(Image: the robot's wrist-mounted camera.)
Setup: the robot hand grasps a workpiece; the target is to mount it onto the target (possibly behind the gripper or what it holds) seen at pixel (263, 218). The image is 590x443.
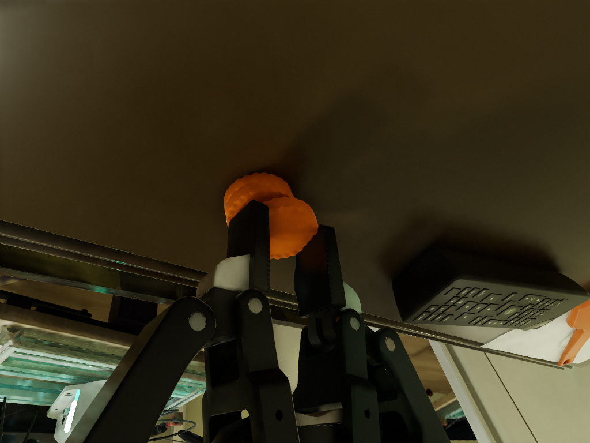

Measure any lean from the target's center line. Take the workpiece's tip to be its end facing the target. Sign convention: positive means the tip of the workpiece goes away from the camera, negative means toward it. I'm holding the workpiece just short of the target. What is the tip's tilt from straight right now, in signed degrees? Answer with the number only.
2.0

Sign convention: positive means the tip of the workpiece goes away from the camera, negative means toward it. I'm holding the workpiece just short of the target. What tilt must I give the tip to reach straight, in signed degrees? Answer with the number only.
-2.0

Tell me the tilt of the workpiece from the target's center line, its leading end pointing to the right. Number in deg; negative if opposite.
-1.9

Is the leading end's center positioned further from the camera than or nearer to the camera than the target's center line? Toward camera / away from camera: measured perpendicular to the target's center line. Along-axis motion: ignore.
further

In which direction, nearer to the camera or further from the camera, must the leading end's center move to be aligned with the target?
nearer

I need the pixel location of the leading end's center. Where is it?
(279, 224)

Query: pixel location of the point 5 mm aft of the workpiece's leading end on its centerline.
(281, 232)

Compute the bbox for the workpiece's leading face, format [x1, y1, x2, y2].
[243, 196, 314, 248]

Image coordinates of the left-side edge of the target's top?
(227, 225)

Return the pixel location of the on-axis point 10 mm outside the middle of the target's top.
(266, 235)

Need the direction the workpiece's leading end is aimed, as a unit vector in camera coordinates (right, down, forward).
[-0.22, -0.68, 0.70]

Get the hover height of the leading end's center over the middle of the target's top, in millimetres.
4

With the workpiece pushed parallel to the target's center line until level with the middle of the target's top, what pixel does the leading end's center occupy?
(278, 218)

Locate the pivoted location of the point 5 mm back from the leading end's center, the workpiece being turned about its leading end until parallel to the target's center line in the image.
(281, 232)

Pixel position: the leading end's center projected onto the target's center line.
(264, 224)
